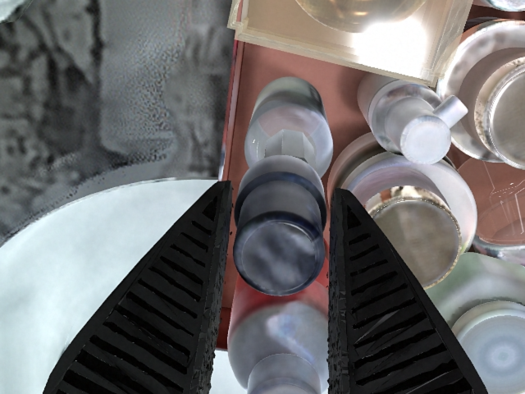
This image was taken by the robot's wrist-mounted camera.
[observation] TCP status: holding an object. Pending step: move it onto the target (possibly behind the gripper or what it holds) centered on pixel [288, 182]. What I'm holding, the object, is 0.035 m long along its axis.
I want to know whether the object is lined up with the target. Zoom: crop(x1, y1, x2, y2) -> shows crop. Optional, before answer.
crop(160, 90, 370, 300)
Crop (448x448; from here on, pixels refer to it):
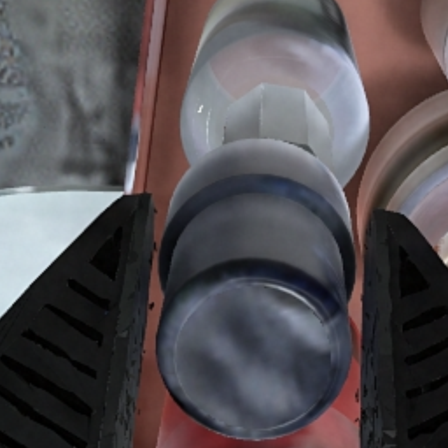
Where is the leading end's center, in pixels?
(258, 226)
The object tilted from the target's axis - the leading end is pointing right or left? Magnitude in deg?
0°
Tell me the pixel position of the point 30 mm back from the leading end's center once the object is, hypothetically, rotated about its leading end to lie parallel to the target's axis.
(253, 331)
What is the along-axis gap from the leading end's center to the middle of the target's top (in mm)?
20 mm
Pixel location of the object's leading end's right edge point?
(350, 229)
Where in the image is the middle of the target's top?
(273, 197)
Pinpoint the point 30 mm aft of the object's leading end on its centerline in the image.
(254, 334)
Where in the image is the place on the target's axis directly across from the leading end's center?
(272, 250)
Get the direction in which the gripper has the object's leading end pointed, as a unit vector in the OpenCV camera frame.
[0.04, -0.34, 0.94]
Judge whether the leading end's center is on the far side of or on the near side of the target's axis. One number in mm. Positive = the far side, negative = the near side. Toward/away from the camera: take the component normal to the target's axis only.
-3
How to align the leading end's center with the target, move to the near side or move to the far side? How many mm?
Far side, 3 mm
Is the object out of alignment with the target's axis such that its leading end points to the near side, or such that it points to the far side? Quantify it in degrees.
Near side, 1°
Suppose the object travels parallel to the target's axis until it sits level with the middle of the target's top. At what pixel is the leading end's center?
(260, 176)
